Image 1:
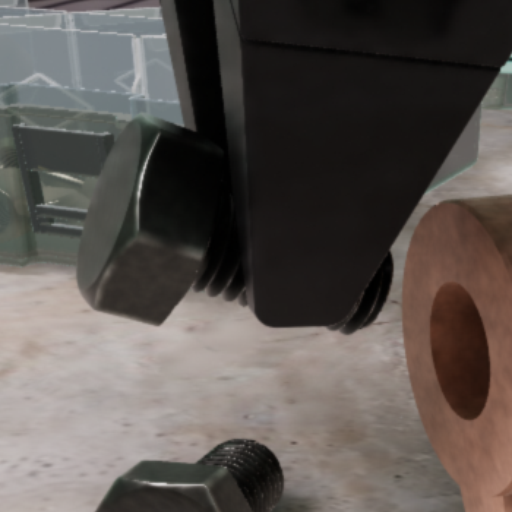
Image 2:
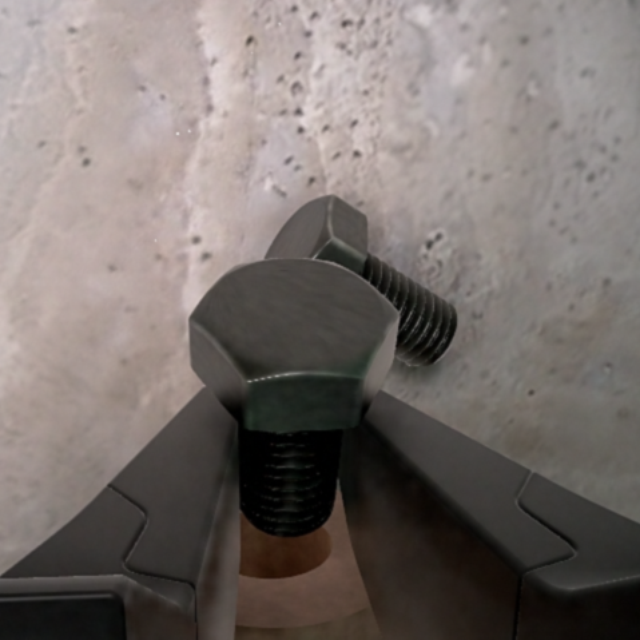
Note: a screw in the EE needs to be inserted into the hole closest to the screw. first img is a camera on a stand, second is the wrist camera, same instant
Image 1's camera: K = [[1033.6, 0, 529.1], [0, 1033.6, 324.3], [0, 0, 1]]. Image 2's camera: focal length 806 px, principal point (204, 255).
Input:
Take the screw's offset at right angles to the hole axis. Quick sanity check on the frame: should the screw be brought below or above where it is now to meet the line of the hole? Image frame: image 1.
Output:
Below
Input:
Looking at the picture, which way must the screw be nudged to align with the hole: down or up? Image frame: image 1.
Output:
Down
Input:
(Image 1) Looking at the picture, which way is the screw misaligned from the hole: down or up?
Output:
Up
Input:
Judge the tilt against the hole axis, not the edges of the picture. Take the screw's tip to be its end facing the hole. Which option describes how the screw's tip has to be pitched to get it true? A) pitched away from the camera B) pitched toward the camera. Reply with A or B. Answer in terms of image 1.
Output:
B
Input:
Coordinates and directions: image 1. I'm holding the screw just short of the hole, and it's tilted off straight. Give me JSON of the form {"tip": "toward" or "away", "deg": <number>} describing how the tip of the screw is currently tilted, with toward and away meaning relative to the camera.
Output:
{"tip": "away", "deg": 9}
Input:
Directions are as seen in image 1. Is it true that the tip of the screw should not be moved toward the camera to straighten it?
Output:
No
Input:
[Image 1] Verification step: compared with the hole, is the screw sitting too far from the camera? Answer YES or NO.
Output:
NO
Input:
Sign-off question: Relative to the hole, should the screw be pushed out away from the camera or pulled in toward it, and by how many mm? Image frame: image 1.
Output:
Out away from the camera, 2.2 mm
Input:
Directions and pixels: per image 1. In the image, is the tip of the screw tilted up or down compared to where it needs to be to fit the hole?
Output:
down
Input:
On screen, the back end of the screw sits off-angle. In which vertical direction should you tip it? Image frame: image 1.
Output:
Down
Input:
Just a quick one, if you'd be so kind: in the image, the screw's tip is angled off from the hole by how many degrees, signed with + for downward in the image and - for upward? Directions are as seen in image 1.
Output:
+22°
